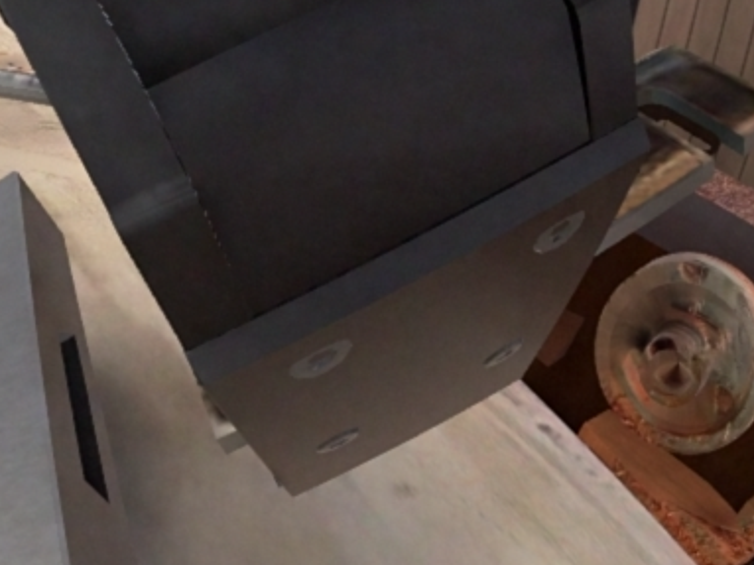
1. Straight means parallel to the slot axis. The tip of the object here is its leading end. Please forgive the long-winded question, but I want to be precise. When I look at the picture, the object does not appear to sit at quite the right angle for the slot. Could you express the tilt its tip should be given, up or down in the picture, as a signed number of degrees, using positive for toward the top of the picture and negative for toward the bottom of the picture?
-3°
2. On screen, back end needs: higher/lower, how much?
Higher, 3°
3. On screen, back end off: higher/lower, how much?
Lower, 3°
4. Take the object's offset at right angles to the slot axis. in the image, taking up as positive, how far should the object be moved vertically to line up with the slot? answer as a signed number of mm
+2.5 mm
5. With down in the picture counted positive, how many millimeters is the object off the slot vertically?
2.5 mm
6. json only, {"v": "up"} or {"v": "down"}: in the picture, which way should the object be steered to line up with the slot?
{"v": "up"}
